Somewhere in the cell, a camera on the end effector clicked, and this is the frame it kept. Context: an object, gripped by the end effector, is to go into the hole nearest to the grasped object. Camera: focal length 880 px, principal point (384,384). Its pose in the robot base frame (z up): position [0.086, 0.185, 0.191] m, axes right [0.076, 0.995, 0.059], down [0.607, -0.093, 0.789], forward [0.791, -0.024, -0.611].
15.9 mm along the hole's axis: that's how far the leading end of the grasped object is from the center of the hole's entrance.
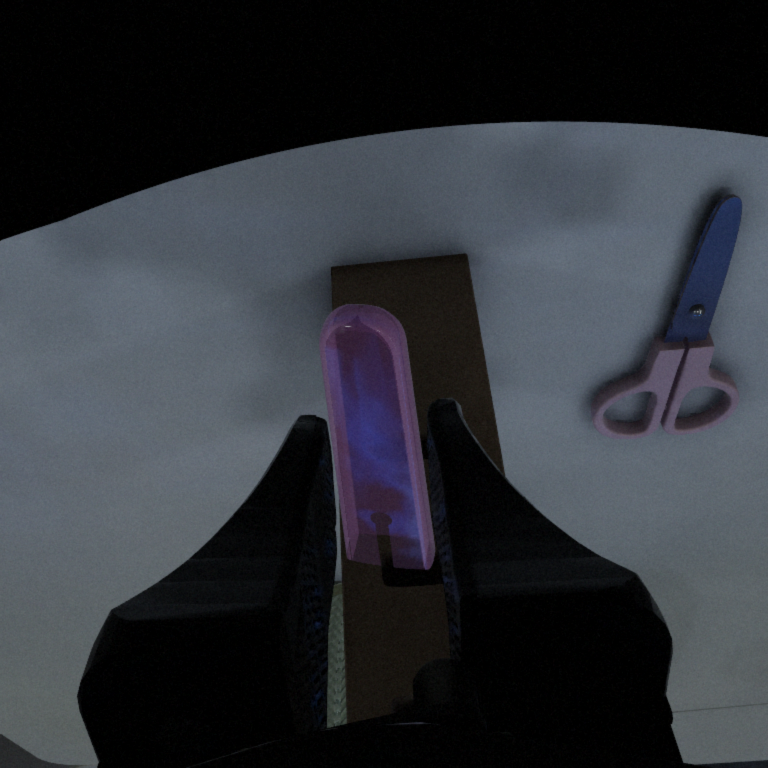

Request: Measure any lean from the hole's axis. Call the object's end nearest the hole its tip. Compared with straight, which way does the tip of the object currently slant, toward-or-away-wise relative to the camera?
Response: Toward the camera

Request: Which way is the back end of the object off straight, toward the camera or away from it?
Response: Away from the camera, by 6°.

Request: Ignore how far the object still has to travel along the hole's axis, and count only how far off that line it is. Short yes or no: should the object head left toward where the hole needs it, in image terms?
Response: No

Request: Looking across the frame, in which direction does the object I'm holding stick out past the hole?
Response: To the left.

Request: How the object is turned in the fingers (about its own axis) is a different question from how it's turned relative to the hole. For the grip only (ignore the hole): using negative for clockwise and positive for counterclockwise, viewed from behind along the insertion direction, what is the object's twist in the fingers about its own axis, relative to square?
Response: -13°

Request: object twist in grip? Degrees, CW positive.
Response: +13°

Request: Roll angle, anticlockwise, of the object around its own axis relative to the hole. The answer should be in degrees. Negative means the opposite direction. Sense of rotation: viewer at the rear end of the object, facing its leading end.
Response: -14

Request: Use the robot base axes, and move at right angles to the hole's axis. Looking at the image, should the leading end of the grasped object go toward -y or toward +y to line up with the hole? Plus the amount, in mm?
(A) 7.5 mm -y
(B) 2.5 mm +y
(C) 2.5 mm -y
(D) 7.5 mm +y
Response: D

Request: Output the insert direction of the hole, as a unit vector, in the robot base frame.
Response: [1.00, 0.00, 0.00]

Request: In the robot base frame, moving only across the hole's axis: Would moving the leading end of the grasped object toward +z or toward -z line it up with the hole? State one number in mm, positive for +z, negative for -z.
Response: -3.7

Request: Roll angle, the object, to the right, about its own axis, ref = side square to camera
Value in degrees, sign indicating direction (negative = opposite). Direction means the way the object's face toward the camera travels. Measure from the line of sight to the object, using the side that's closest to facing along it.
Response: -17

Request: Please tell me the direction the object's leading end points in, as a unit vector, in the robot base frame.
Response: [0.99, 0.00, 0.11]

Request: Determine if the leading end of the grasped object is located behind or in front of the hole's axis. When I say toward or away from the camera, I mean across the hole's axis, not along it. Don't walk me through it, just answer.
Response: in front

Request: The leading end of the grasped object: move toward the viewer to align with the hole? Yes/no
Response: no

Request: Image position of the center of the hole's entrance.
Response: (426,565)

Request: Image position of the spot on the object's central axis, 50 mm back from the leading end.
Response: (370,392)

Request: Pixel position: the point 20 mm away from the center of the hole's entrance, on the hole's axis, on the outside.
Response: (423,523)

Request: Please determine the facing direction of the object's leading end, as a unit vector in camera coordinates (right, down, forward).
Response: [0.08, 0.69, 0.72]

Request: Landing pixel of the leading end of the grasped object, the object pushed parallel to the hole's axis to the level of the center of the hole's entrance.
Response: (395,582)

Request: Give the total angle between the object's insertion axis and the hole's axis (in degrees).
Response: 6°
